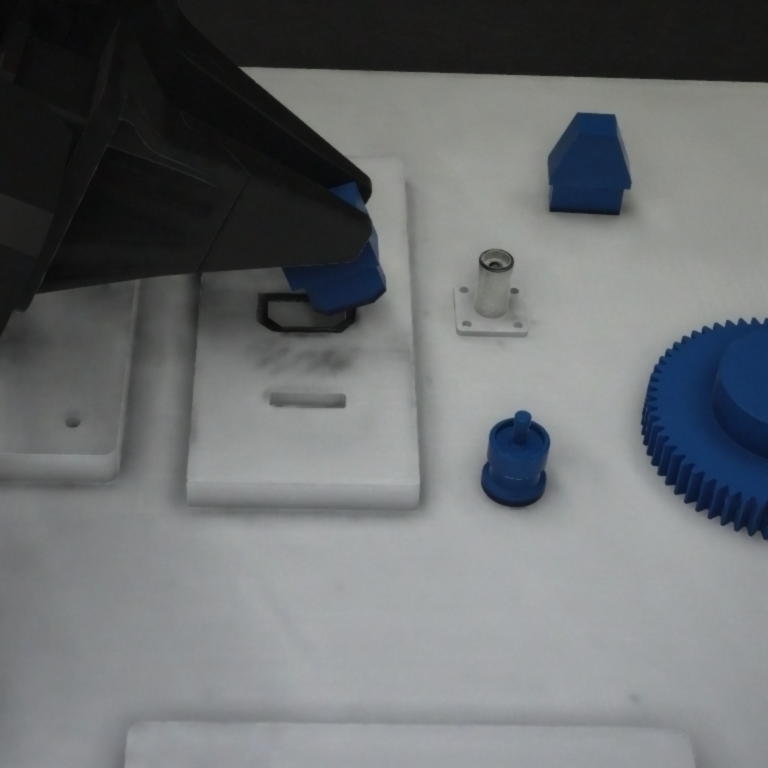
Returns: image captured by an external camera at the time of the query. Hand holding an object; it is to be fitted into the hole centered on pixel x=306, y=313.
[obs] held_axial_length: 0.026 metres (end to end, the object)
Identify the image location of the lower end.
[350, 298]
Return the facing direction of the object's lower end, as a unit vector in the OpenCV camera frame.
[0.32, 0.73, 0.60]
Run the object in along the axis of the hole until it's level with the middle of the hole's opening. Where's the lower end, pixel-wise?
[349, 323]
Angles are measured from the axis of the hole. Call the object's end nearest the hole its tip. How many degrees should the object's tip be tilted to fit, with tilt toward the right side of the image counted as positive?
-22°
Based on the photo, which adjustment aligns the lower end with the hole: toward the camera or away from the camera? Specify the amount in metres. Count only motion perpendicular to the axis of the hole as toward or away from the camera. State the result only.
away, 0.003 m
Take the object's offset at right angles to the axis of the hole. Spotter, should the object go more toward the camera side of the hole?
No
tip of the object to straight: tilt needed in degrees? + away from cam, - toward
+5°
